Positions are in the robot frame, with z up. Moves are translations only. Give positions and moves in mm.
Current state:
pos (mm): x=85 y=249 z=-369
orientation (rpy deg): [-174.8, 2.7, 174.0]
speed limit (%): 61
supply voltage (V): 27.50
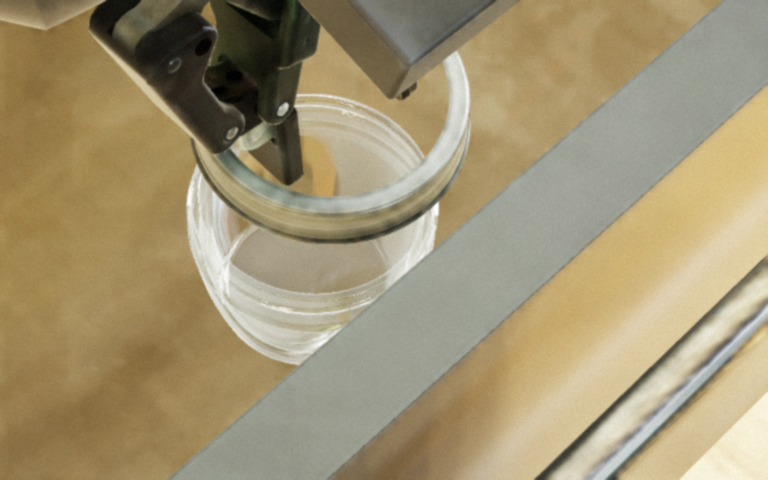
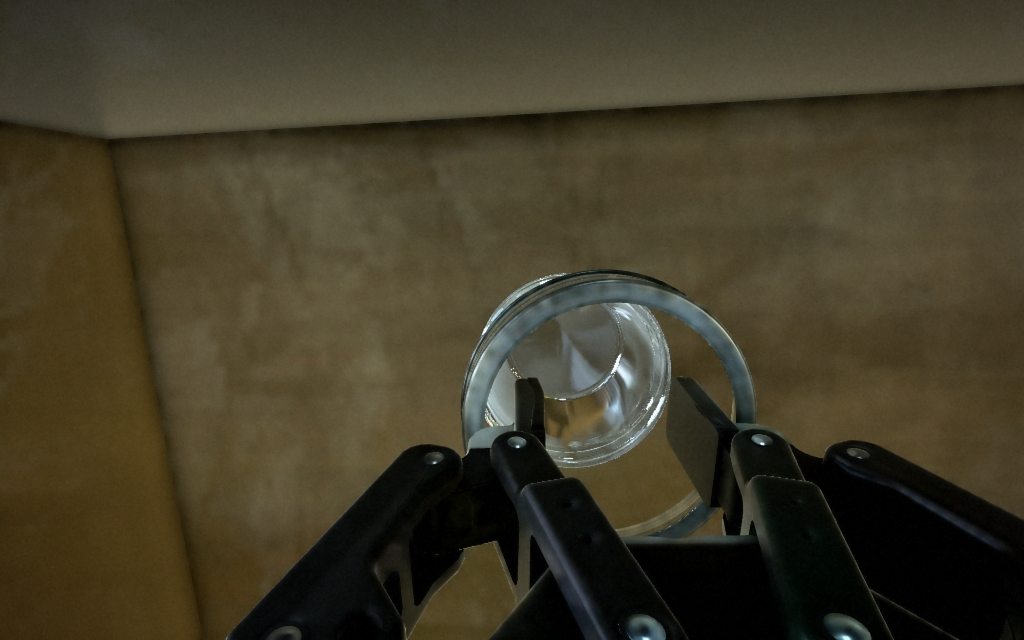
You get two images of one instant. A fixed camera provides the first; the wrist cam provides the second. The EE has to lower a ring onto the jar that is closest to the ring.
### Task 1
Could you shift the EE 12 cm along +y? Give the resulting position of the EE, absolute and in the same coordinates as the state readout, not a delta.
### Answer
x=85 y=369 z=-369
